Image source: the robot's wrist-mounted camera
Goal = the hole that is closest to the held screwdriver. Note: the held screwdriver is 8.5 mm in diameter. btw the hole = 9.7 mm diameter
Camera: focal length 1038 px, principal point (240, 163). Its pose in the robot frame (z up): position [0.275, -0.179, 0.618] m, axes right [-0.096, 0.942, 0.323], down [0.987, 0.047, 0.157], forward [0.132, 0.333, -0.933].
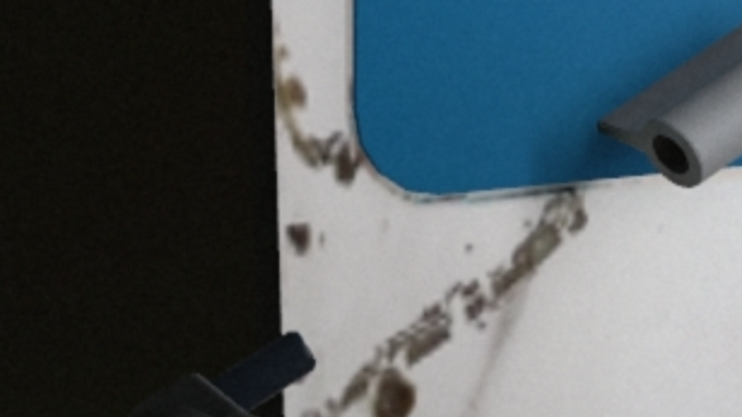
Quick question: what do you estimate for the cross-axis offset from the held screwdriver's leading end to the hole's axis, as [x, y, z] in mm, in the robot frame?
[9.9, 6.8, -2.5]

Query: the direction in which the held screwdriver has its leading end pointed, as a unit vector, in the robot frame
[-0.62, 0.76, 0.19]

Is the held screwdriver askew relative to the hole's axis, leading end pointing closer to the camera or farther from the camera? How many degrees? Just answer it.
12° closer

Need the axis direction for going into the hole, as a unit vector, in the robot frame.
[-0.57, 0.82, 0.00]

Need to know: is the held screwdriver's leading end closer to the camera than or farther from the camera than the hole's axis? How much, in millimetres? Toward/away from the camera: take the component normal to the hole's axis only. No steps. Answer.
8.1 mm closer

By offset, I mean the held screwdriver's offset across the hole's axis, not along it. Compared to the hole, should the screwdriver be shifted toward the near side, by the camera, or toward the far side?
Toward the far side, 8.1 mm.

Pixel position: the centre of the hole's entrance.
(670, 154)

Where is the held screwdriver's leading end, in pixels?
(307, 346)

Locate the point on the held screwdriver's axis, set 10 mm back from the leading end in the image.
(262, 375)

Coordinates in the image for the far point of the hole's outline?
(660, 161)

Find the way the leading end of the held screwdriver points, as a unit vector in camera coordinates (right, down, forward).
[0.84, -0.54, -0.01]

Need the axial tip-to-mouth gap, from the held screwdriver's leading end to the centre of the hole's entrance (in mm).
89.0

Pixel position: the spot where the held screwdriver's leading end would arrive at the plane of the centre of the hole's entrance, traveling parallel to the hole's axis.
(659, 107)
